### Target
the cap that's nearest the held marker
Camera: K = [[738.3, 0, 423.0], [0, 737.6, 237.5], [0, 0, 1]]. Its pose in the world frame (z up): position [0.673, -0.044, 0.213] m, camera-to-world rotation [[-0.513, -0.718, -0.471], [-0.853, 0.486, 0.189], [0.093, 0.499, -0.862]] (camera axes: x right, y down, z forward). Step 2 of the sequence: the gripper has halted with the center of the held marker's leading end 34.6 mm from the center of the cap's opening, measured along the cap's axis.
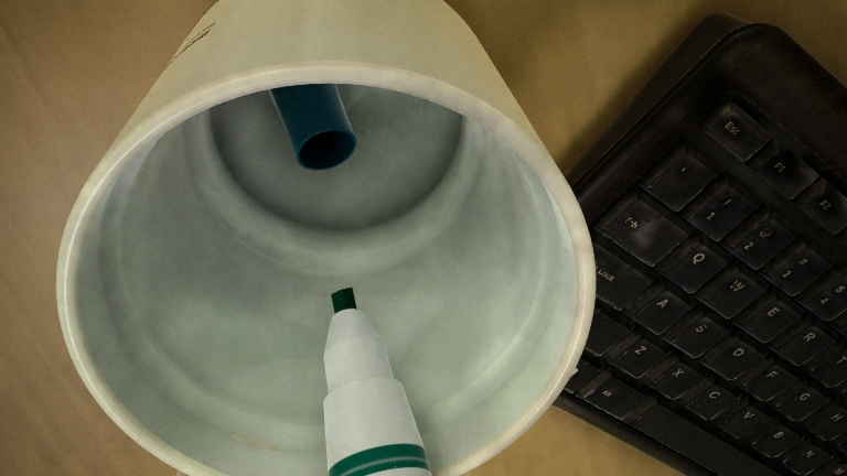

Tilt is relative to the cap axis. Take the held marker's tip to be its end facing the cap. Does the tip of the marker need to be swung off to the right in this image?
No.
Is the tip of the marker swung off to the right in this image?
Yes.
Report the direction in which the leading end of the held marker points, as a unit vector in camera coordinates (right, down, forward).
[-0.23, -0.80, 0.55]
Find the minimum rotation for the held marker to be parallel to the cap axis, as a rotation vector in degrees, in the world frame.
[4, -6, 3]
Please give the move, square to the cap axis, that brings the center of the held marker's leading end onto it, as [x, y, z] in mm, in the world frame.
[-1.8, -6.7, -1.2]
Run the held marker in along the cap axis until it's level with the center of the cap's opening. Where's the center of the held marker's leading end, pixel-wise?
[297, 160]
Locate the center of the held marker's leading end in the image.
[342, 286]
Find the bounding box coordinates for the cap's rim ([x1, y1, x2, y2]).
[299, 130, 353, 168]
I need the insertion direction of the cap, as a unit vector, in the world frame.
[0.53, 0.00, -0.85]
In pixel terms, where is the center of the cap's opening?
[326, 150]
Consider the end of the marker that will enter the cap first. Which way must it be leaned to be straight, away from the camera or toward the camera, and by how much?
Toward the camera, 4.2°
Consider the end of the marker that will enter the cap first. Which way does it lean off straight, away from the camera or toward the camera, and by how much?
Away from the camera, 4.2°
